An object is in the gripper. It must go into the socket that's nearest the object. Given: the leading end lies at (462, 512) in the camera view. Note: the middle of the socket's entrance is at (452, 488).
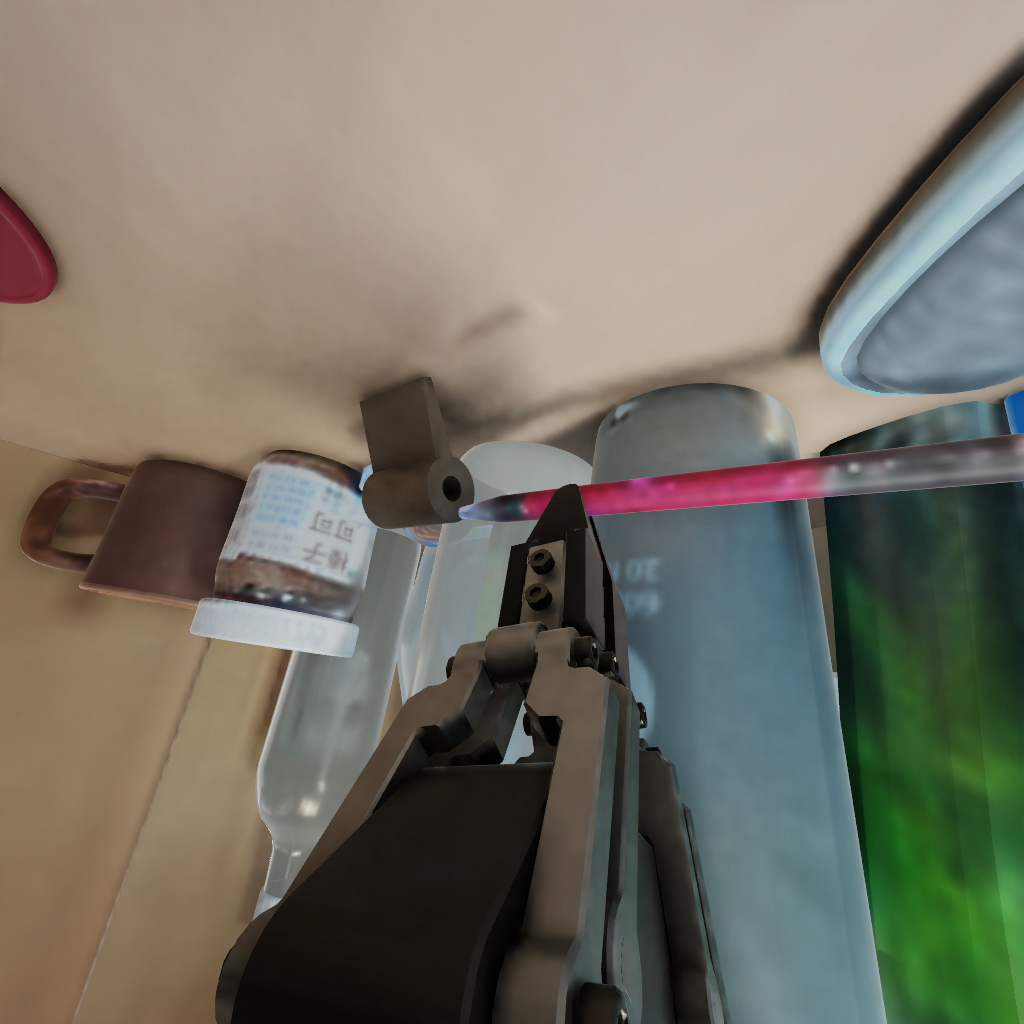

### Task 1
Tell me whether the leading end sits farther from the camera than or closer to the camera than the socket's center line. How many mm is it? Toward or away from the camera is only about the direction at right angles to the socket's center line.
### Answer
3.1 mm closer
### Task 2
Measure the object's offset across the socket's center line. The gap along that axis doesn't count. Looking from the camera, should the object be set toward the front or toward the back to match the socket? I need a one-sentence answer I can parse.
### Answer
It should be set toward the back.
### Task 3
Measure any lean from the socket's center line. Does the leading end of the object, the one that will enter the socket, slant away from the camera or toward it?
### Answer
toward
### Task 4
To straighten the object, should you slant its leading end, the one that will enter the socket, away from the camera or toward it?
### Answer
away
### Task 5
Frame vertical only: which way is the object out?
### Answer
Toward the bottom
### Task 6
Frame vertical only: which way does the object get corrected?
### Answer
Toward the top
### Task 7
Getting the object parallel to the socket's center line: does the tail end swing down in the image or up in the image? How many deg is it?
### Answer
1 deg up
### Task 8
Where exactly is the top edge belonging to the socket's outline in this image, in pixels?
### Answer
(450, 475)
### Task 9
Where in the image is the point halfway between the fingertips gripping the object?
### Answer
(573, 494)
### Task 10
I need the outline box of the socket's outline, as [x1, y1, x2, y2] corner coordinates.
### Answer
[442, 475, 461, 501]
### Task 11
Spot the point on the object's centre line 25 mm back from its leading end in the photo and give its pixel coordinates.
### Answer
(519, 507)
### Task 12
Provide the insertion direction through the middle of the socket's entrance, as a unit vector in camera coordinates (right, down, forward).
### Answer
[-0.79, 0.09, 0.60]
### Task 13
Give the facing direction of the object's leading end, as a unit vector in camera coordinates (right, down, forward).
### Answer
[-0.85, 0.08, 0.53]
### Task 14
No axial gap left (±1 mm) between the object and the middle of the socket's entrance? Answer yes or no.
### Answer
no
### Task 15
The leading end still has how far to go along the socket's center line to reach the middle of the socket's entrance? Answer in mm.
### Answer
6.3 mm
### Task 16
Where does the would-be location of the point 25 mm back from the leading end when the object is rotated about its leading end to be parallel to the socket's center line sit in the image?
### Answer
(515, 506)
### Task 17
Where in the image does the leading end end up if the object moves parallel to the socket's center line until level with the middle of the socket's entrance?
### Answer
(450, 514)
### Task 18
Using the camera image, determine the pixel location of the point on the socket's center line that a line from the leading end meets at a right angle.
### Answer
(463, 486)
